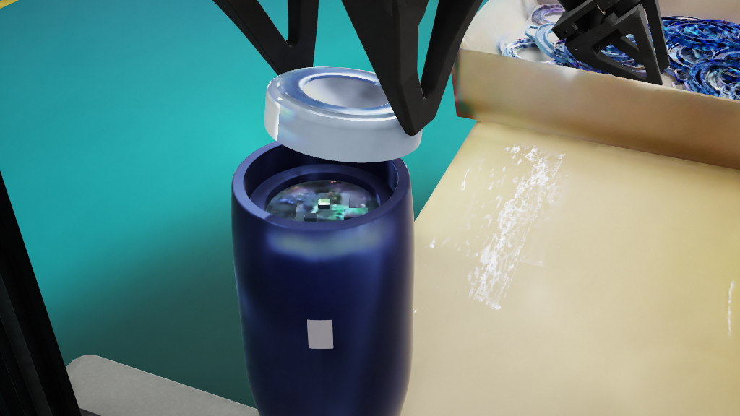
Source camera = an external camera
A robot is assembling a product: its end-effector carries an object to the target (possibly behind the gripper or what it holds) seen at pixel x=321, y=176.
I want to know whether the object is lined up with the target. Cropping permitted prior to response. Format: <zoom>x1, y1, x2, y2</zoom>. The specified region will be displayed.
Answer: <zoom>130, 0, 540, 410</zoom>
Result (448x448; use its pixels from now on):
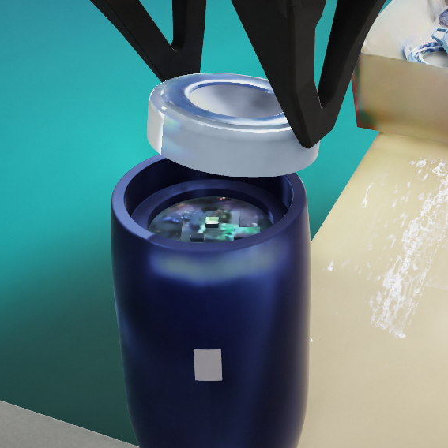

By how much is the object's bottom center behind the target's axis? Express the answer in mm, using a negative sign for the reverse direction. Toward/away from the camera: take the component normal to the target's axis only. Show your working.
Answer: Bottom at [233, 140], target at [209, 192]
Gap along the axis ≈ 24.1 mm
Pushed straight in, it lands at [234, 197]
Its miss has a component of 5.8 px toward the viewer
Scale that way ≈ 1.49 px/mm
Offset = 5.8 / 1.49 = 3.9 mm
So: -3.9

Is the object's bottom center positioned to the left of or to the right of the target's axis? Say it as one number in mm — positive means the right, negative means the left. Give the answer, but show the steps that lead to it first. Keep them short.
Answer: Bottom at [233, 140], target at [209, 192]
Gap along the axis ≈ 24.1 mm
Pushed straight in, it lands at [234, 197]
Its miss has a component of 25.1 px to the right
Scale that way ≈ 2.72 px/mm
Offset = 25.1 / 2.72 = 9.2 mm
So: +9.2

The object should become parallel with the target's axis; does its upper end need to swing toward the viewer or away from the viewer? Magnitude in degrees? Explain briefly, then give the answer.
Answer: Bottom at [233, 140]
10 mm back along its center line: [236, 113]
If it were straight, that would be at [232, 114]
The difference has a component of 1.6 px away from the viewer
At about 1.37 px/mm, that's 1.6 / 1.37 = 1.2 mm
Its upper end leans asin(1.2 / 10) = 7° that way, so its bottom points toward the viewer
So: toward, 7°

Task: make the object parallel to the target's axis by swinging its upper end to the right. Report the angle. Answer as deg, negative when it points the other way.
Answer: -7
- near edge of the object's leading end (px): [237, 176]
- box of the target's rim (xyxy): [124, 150, 293, 242]
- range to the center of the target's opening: 30.8 cm
